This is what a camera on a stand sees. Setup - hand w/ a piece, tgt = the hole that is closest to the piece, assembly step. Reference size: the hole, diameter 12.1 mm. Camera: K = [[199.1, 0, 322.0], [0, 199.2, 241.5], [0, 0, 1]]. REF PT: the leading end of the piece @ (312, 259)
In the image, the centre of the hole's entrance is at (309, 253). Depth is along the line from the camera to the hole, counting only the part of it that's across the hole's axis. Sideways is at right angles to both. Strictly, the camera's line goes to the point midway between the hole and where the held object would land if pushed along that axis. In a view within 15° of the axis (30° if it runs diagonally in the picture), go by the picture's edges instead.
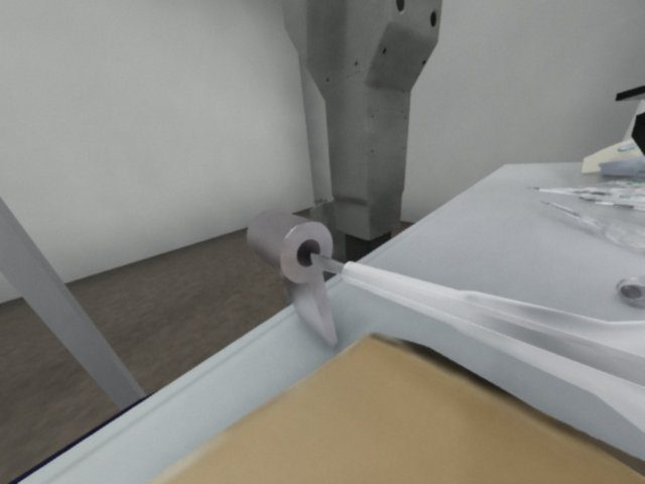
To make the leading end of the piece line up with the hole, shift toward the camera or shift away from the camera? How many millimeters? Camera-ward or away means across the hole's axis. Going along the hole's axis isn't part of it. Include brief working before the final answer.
Leading end at (312, 259), hole at (309, 253)
Gap along the axis ≈ 13.0 mm
Pushed straight in, it lands at (292, 248)
Its miss has a component of 16.9 px toward the camera
Scale that way ≈ 1.94 px/mm
Offset = 16.9 / 1.94 = 8.7 mm
=> Away, 8.7 mm
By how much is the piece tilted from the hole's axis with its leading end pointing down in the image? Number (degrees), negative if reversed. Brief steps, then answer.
Leading end at (312, 259)
50 mm back along its center line: (511, 326)
If it were straight, that would be at (501, 360)
The difference has a component of 34.1 px up in the image
At about 6.46 px/mm, that's 34.1 / 6.46 = 5.3 mm
Its tail end leans asin(5.3 / 50) = 6° that way, so its leading end points down in the image
=> +6
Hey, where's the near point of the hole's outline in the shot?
(298, 247)
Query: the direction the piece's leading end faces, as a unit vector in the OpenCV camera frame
[-0.65, -0.14, 0.75]
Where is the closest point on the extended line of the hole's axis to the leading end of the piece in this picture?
(329, 263)
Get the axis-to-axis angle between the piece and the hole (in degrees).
7 degrees
